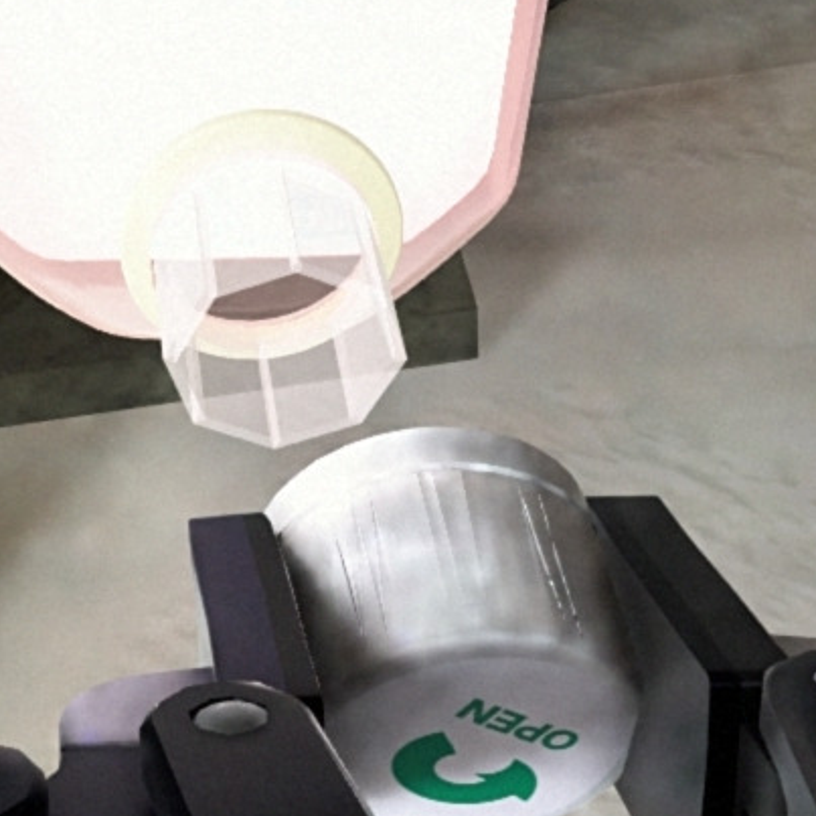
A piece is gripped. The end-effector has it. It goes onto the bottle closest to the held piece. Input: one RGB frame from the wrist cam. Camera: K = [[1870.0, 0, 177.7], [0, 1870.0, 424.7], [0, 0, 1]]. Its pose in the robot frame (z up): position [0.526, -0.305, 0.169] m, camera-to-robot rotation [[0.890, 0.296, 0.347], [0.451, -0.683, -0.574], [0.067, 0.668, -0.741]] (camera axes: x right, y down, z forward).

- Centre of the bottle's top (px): (286, 359)
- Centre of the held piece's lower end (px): (415, 542)
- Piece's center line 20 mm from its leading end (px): (453, 722)
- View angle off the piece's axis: 50 degrees
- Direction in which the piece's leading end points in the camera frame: [-0.07, -0.71, 0.70]
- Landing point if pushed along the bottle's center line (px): (369, 335)
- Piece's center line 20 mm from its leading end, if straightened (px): (454, 713)
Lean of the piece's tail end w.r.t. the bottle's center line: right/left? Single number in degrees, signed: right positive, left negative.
-1
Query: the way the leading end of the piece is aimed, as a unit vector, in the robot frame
[-0.03, 0.05, -1.00]
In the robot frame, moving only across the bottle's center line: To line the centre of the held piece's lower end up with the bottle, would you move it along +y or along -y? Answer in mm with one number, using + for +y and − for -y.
-6.3
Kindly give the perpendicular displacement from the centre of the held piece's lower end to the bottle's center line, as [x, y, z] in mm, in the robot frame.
[-6.3, -6.3, 0.0]
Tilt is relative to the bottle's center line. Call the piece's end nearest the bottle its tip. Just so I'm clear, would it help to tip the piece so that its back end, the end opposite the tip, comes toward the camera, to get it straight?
Yes
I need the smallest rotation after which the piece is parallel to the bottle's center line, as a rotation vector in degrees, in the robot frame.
[-3, -2, 0]
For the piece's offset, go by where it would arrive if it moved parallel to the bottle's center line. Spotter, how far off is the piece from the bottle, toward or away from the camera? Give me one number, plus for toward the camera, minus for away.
+1.0 mm
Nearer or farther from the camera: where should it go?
farther
